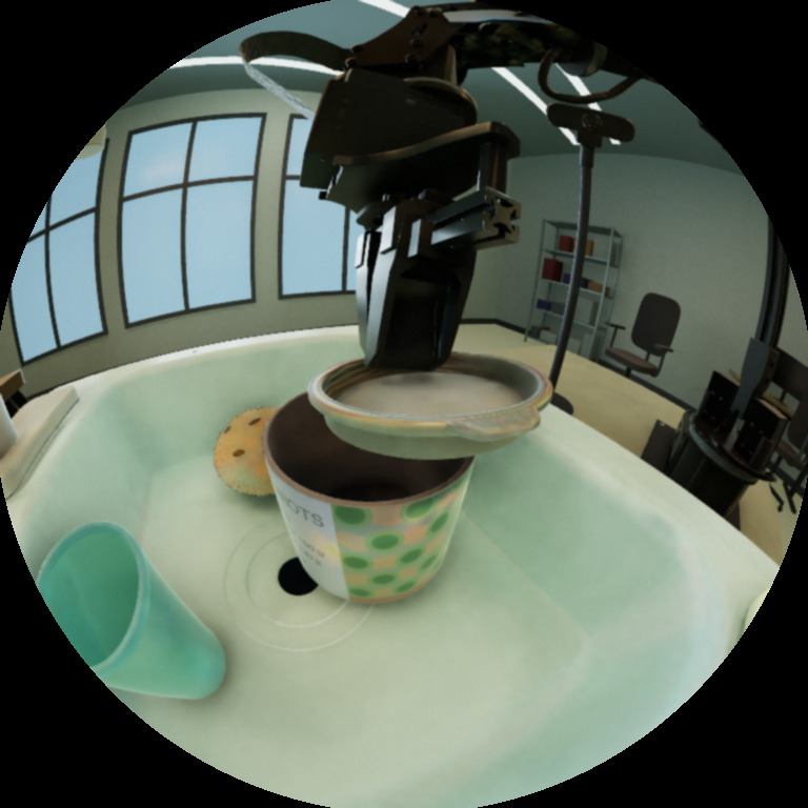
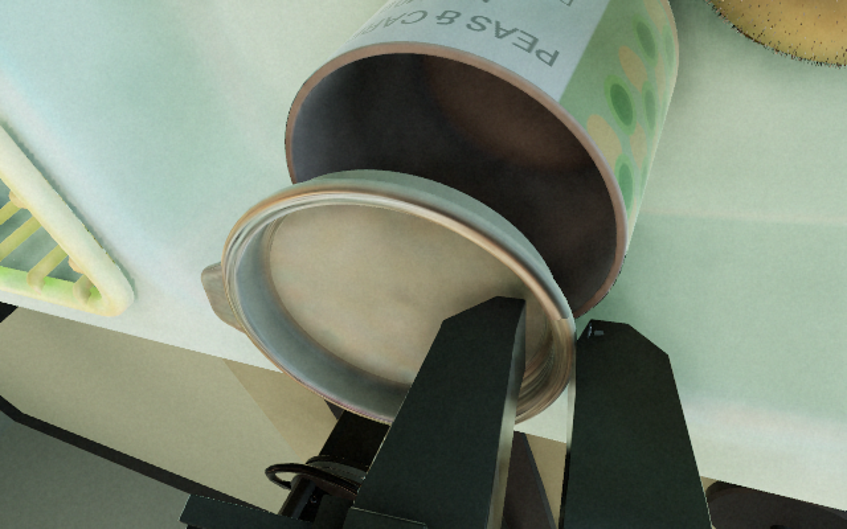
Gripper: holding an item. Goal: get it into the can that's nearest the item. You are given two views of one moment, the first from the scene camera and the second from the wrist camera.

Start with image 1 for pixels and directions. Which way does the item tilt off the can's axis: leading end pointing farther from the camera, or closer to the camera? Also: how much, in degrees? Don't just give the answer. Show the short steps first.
Leading end at (430, 403)
10 mm back along its center line: (430, 368)
If it were straight, that would be at (434, 370)
The difference has a component of 1.7 px farther from the camera
At about 1.4 px/mm, that's 1.7 / 1.4 = 1.2 mm
Its back end leans asin(1.2 / 10) = 7° that way, so its leading end points closer to the camera
Final answer: 7° closer

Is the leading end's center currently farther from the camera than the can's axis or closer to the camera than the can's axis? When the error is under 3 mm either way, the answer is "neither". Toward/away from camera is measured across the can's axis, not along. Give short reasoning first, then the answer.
Image 1: leading end at (430, 403), can at (370, 423)
Image 2: leading end at (403, 297), can at (440, 215)
Let g be the gap along the axis, d the offset away from image 1's camera, and s the offset to the right in image 1
s ≈ 16.7 mm
In image 1 it looks 5.8 mm out along the axis: 0.84 g + 0.54 d - 0.07 s = 5.8
In image 2 it looks 1.9 mm across the axis (right is positive): 1.0 d + 0.07 s = 1.9
Solving: g = 7.8 mm, d = 0.7 mm
Final answer: neither

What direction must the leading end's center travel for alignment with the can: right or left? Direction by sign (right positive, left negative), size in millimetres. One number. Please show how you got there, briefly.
Leading end at (430, 403), can at (370, 423)
Gap along the axis ≈ 7.7 mm
Pushed straight in, it lands at (427, 426)
Its miss has a component of 57.4 px right
Scale that way ≈ 3.43 px/mm
Offset = 57.4 / 3.43 = 16.7 mm
Final answer: -16.7
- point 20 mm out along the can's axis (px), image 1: (371, 358)
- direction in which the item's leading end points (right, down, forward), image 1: [0.04, 0.93, 0.36]
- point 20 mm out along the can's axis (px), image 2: (391, 298)
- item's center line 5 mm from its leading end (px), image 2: (396, 317)
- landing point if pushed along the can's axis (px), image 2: (420, 269)

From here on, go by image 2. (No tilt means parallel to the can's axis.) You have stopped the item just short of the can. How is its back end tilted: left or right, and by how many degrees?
Right, 7°

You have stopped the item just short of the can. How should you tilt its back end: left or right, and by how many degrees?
Left, 7°
